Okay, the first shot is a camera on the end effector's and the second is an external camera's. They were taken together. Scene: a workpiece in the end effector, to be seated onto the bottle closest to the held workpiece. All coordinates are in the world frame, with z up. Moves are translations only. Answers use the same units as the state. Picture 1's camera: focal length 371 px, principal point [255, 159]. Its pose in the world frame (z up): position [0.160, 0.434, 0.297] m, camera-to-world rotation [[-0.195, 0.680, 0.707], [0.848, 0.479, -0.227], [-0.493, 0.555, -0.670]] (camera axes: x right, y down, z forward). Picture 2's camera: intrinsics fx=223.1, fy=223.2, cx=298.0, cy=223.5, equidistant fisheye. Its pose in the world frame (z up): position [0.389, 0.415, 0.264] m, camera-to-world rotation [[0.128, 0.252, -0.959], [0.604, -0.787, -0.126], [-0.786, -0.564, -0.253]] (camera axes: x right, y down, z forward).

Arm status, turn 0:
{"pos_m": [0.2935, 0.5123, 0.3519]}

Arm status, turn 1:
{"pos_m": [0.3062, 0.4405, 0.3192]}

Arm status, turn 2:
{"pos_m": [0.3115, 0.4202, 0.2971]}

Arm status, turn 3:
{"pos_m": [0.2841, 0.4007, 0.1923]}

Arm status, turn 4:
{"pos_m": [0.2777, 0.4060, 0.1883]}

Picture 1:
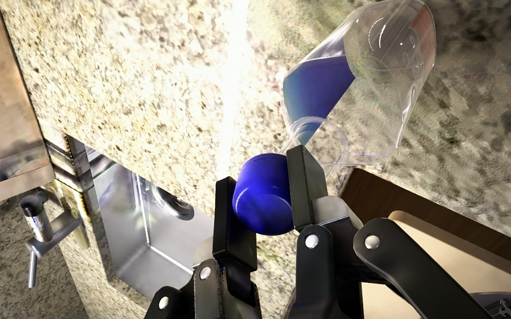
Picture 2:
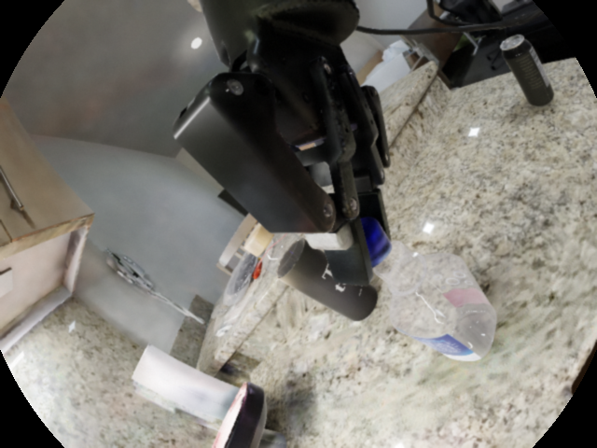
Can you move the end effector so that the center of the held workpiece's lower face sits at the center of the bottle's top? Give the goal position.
[0.2761, 0.4128, 0.1755]
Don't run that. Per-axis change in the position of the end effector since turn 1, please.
[-0.0285, -0.0345, -0.1309]
